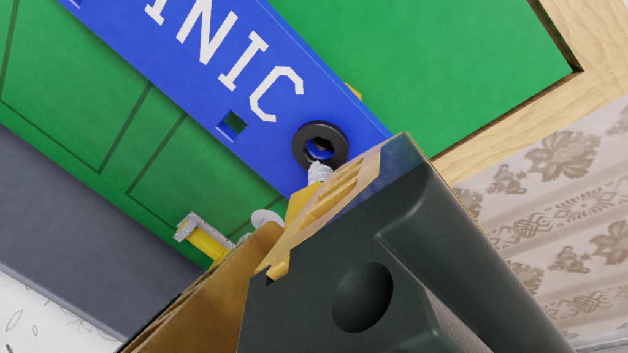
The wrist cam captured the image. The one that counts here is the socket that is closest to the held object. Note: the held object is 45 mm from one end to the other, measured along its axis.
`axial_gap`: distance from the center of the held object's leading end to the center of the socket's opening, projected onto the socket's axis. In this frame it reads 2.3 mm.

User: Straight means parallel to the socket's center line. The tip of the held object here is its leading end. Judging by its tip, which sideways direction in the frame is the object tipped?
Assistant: Left
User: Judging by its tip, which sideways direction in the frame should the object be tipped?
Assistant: Right
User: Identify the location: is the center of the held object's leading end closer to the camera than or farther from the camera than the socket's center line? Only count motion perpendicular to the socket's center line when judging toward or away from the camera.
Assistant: Farther
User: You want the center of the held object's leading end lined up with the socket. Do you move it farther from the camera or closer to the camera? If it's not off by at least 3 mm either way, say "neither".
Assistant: Closer
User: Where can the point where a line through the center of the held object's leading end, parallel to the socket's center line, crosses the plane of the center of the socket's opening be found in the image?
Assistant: [321, 166]
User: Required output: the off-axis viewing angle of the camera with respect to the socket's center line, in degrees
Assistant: 33
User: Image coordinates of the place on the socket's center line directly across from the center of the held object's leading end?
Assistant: [317, 154]
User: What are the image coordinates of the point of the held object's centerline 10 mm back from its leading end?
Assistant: [321, 183]
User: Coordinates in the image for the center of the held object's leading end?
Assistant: [320, 169]
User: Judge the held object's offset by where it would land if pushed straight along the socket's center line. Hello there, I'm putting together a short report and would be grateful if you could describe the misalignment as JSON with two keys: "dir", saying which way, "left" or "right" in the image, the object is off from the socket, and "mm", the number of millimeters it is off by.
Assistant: {"dir": "right", "mm": 3}
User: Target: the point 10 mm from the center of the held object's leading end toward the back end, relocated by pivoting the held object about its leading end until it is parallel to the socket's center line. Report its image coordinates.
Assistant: [314, 184]
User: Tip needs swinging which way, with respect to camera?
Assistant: Toward the camera.
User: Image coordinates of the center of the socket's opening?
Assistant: [319, 151]
